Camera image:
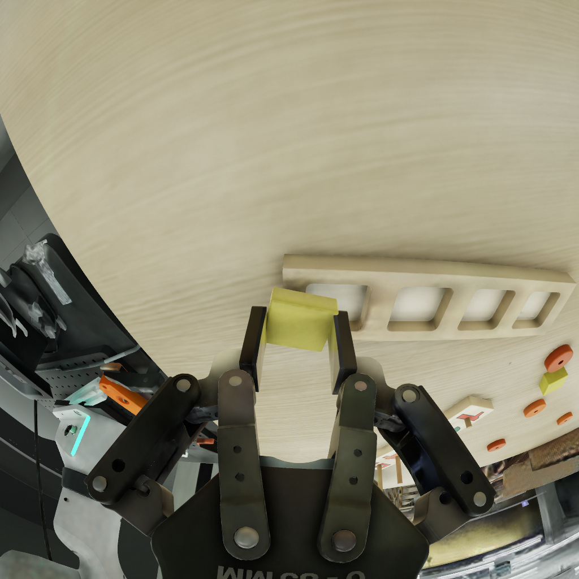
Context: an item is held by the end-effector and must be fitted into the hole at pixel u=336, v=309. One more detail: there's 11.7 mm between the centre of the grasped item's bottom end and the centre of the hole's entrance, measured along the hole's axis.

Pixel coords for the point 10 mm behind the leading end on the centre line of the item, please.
[298, 327]
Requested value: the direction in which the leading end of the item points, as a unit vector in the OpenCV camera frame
[0.05, -0.62, 0.78]
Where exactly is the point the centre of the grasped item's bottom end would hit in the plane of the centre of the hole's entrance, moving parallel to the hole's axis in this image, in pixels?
[299, 298]
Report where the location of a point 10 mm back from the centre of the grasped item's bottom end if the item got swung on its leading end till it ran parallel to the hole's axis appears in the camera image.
[298, 328]
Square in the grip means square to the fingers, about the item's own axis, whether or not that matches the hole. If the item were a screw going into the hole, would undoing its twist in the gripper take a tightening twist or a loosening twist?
It would take a loosening twist of 10 degrees.
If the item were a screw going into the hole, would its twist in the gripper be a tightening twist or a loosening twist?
It would be a tightening twist of 10 degrees.
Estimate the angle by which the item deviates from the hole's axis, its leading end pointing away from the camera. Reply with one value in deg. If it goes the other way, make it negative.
1
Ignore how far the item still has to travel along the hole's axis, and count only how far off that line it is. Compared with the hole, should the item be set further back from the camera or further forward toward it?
Further back
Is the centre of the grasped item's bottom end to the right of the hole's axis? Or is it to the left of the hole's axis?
Left
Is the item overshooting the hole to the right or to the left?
left
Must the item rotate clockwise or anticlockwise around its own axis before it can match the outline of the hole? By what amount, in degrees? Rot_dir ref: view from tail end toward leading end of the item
12 degrees anticlockwise
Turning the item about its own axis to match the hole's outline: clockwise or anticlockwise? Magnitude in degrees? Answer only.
12 degrees anticlockwise
